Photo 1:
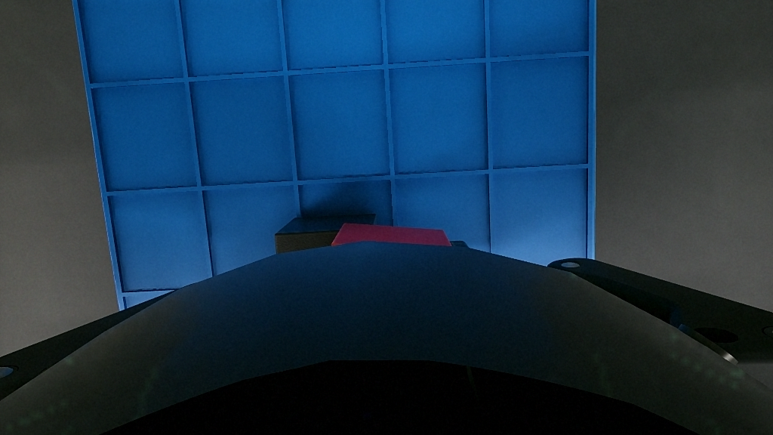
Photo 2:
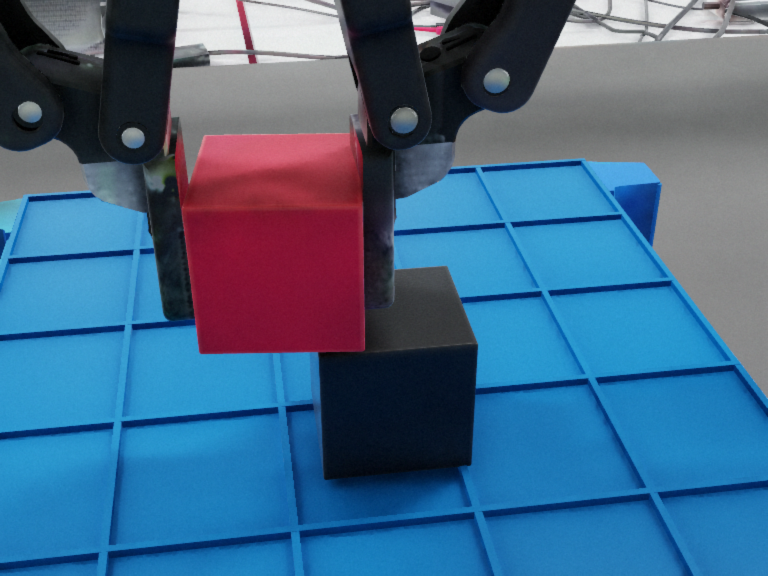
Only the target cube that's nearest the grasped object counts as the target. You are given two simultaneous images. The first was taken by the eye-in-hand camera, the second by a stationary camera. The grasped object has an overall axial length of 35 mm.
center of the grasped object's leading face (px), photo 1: (390, 274)
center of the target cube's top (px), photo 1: (326, 279)
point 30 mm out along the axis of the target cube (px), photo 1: (312, 307)
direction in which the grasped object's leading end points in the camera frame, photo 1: [0.02, -0.15, 0.99]
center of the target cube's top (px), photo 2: (387, 307)
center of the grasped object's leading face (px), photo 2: (286, 308)
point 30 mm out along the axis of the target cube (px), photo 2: (387, 189)
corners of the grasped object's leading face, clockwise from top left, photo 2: (217, 269), (364, 267), (365, 352), (198, 355)
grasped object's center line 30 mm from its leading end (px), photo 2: (279, 188)
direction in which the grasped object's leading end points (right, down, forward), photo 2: [0.00, 0.85, 0.53]
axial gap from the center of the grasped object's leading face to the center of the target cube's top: 0.3 cm
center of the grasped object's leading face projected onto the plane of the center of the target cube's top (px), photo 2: (287, 318)
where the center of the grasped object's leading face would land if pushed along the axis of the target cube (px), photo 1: (390, 272)
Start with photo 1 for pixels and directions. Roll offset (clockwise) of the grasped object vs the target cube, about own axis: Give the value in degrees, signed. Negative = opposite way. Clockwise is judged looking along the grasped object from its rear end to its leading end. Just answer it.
+7
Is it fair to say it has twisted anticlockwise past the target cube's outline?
No
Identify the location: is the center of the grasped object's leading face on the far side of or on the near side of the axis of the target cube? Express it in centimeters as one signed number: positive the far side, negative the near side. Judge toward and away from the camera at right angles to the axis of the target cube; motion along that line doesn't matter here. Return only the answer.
-0.8
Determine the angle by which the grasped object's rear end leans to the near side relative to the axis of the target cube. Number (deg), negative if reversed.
+1
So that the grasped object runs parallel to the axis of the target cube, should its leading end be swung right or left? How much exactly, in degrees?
0°
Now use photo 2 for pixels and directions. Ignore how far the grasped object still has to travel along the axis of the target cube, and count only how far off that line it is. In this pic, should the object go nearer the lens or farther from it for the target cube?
Farther
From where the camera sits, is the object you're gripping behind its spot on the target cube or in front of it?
In front
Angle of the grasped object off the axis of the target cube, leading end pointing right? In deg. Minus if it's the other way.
0
